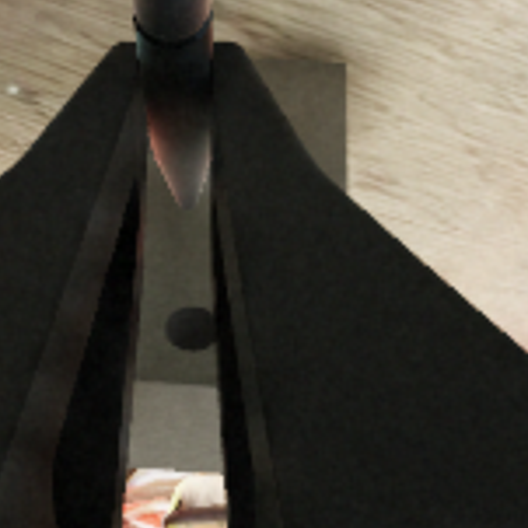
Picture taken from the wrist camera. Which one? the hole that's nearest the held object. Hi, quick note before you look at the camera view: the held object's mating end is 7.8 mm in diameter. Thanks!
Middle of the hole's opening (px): (192, 328)
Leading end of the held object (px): (187, 199)
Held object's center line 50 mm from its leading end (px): (173, 24)
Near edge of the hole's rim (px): (193, 351)
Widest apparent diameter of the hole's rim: 56 px
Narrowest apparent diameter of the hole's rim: 45 px
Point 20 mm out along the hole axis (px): (189, 255)
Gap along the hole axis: 32.9 mm
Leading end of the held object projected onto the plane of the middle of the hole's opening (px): (192, 328)
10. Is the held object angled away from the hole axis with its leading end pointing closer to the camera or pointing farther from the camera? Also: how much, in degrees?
Farther, 21 deg
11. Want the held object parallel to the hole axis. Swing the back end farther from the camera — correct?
Yes
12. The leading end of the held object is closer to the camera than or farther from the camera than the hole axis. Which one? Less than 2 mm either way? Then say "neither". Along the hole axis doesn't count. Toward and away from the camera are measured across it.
neither
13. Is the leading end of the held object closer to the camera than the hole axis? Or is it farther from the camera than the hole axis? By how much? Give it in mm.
Closer, 0.1 mm
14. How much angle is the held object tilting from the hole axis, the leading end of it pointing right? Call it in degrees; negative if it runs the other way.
1
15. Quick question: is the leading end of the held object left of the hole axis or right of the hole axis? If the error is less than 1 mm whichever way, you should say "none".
none
